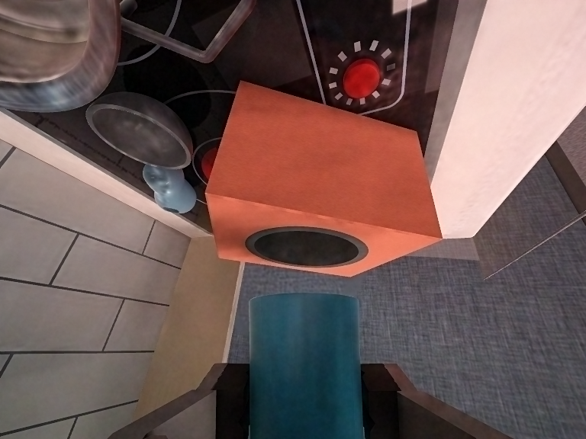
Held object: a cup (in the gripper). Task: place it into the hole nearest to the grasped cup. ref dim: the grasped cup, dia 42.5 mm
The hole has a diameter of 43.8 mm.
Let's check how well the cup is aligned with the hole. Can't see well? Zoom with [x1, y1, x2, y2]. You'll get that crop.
[120, 99, 460, 439]
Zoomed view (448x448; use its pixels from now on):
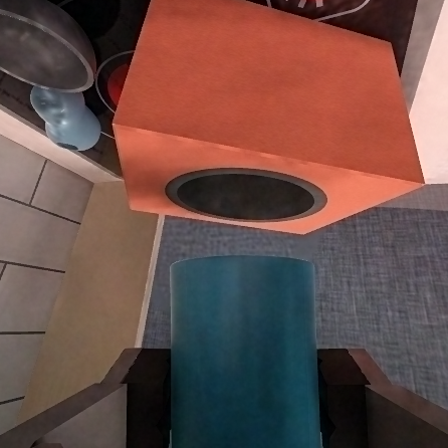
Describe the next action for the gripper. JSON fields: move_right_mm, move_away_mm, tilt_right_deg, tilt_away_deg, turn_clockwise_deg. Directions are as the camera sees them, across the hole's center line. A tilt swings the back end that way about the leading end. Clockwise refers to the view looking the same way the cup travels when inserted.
{"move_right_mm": -0.3, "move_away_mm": -2.5, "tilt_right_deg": -5, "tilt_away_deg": 1, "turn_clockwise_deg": 0}
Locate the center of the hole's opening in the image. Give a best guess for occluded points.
(244, 201)
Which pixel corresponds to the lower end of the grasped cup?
(241, 266)
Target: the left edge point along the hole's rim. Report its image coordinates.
(178, 197)
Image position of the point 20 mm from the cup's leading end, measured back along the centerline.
(243, 345)
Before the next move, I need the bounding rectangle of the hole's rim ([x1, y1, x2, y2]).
[177, 173, 314, 219]
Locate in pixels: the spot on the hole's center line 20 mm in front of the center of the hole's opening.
(240, 266)
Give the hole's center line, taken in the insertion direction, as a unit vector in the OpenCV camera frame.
[0.08, -0.89, 0.45]
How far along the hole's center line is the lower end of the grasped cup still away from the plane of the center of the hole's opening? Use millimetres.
19.8 mm
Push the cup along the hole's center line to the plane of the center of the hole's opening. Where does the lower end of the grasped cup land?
(245, 203)
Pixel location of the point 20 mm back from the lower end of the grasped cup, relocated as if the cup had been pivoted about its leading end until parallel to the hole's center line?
(236, 345)
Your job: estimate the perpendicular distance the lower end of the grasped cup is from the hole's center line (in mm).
2.5 mm
